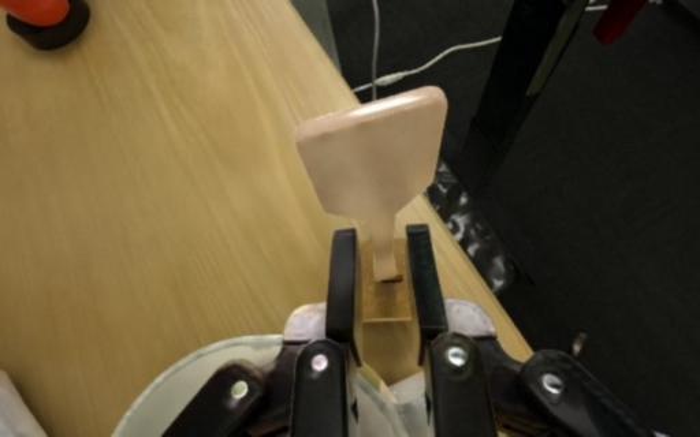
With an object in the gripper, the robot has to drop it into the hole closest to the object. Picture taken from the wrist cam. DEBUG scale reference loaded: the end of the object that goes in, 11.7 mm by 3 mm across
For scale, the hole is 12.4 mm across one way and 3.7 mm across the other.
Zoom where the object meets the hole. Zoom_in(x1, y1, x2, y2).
zoom_in(310, 230, 450, 370)
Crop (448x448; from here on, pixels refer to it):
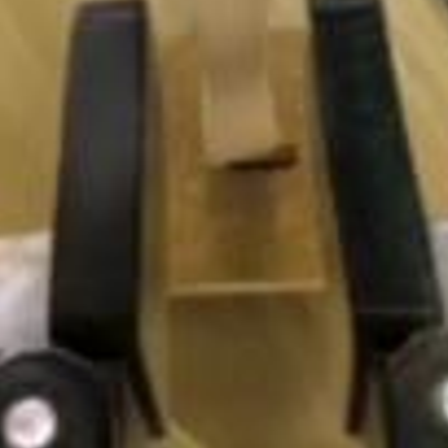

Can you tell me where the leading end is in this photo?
(241, 149)

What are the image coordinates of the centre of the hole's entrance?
(259, 157)

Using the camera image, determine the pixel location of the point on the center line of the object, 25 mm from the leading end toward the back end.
(239, 123)

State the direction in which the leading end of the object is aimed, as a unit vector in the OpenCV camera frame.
[0.11, 0.30, 0.95]

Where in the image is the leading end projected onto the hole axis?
(259, 155)

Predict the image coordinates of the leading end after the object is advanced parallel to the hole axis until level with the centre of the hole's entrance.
(242, 152)

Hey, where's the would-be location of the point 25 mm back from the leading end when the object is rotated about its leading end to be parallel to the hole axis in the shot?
(235, 122)

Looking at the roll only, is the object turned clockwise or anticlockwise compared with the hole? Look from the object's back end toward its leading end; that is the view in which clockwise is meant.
Anticlockwise

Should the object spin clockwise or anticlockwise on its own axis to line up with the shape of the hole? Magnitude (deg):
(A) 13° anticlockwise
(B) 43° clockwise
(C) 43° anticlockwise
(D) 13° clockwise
D

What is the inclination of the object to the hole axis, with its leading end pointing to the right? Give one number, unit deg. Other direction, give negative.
-1

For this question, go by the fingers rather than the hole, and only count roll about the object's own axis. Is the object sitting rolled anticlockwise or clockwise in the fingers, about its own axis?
Anticlockwise
